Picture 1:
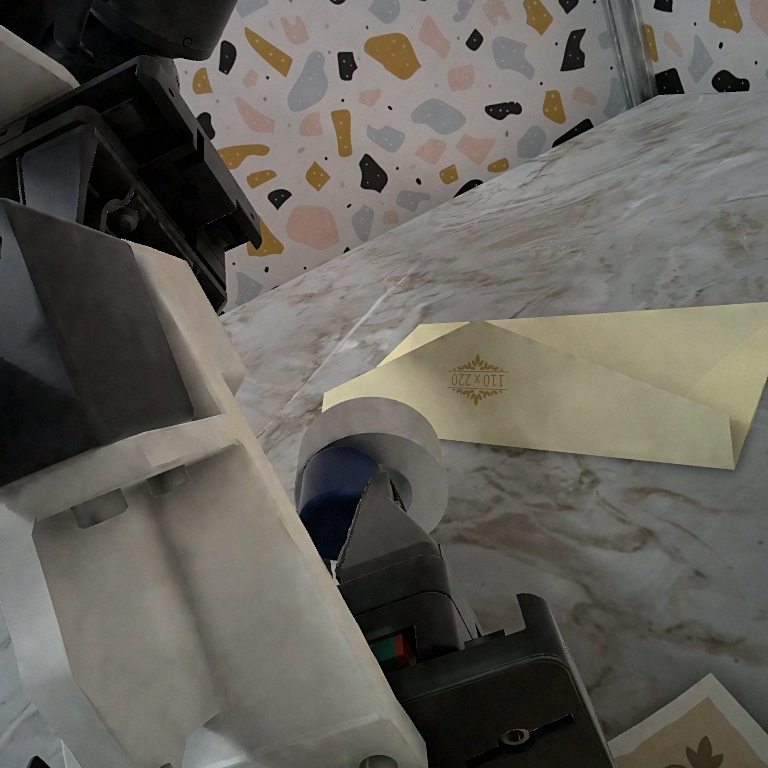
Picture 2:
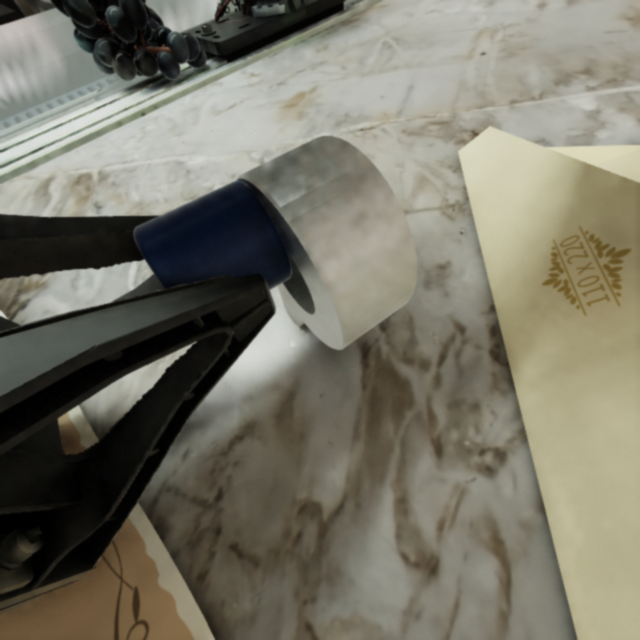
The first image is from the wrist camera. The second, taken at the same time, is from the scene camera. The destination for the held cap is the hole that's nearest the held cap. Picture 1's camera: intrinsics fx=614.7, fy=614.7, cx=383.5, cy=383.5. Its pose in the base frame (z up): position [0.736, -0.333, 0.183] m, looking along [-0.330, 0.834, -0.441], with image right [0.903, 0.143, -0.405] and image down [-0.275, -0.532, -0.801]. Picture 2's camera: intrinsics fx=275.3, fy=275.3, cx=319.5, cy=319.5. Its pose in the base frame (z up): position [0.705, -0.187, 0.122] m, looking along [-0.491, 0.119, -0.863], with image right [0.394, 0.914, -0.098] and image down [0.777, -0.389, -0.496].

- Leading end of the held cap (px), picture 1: [343, 479]
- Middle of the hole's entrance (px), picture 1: [372, 497]
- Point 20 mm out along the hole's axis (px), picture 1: [374, 537]
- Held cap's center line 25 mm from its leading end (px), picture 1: [341, 528]
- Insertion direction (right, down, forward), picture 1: [-0.05, -0.46, 0.88]
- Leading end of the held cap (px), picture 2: [263, 233]
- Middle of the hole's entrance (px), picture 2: [286, 273]
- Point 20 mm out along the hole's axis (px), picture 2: [223, 311]
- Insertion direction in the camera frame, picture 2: [0.81, -0.54, 0.22]
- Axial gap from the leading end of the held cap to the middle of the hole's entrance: 0.9 mm
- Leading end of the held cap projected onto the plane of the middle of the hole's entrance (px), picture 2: [266, 231]
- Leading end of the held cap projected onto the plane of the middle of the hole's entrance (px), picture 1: [343, 477]

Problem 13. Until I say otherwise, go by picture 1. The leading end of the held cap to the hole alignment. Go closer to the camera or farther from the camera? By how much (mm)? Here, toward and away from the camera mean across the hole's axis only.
Farther, 8.3 mm

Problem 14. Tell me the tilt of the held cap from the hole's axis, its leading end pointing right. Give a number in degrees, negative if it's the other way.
+1

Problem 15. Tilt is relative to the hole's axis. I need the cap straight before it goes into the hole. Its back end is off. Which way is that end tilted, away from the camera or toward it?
Toward the camera.

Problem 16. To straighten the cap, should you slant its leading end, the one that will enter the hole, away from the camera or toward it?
toward
